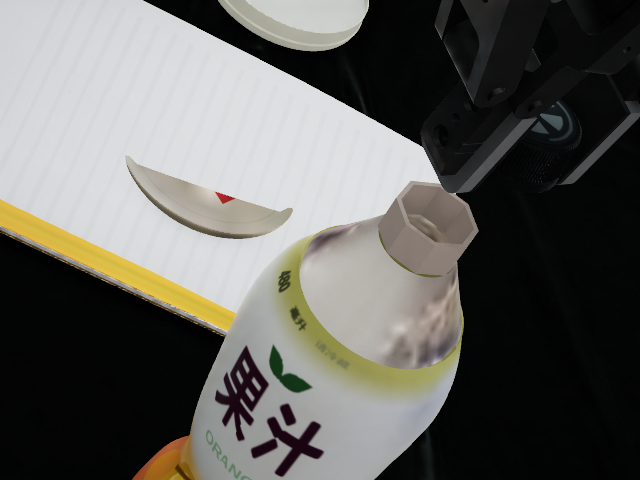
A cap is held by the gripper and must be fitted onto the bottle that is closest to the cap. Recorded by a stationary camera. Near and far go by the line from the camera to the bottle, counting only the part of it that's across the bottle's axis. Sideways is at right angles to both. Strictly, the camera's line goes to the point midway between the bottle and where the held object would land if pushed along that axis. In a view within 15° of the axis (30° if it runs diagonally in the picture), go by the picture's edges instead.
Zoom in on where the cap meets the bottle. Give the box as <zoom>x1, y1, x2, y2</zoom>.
<zoom>370, 50, 620, 300</zoom>
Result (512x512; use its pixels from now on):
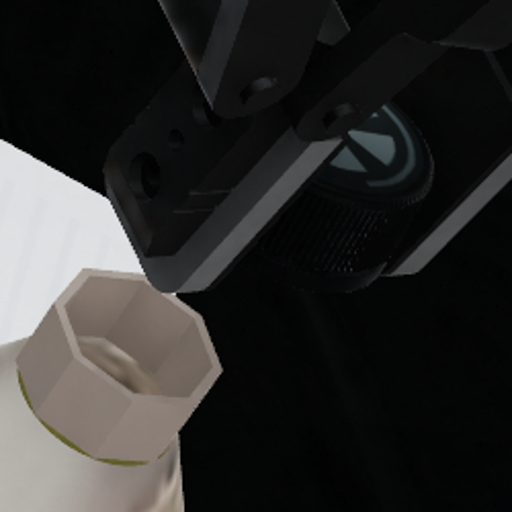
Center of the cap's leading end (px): (278, 213)
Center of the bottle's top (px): (138, 336)
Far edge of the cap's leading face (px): (313, 163)
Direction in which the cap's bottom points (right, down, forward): [-0.37, 0.71, 0.60]
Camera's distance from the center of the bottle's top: 57.6 cm
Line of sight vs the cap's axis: 58°
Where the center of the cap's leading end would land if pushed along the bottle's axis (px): (190, 339)
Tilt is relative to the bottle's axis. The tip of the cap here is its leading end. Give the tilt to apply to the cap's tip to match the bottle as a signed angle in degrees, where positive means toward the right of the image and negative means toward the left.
-4°
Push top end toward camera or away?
toward
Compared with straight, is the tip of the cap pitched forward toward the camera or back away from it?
The tip is pitched forward toward the camera.
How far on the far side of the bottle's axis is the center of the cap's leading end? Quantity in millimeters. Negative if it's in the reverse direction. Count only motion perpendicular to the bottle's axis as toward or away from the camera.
6.0
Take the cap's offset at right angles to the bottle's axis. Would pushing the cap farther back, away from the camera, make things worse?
Yes
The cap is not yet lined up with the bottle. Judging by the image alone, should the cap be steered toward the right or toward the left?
Toward the left
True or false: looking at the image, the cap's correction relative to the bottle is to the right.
False
